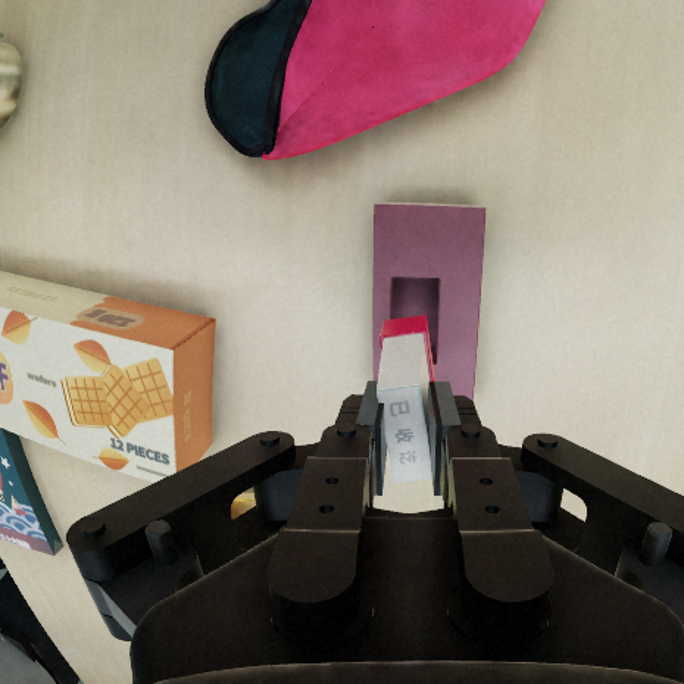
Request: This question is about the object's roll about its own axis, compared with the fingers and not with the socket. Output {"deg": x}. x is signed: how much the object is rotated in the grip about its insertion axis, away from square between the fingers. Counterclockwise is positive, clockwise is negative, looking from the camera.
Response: {"deg": 9}
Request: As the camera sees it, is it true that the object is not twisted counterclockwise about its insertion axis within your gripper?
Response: No
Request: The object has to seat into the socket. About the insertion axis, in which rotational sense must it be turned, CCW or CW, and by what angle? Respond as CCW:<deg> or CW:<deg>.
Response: CW:9
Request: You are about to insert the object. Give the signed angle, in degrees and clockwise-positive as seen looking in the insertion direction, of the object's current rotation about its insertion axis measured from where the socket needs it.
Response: -9°
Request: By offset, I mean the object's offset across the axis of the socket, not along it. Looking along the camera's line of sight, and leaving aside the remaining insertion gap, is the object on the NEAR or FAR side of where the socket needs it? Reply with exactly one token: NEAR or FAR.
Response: FAR
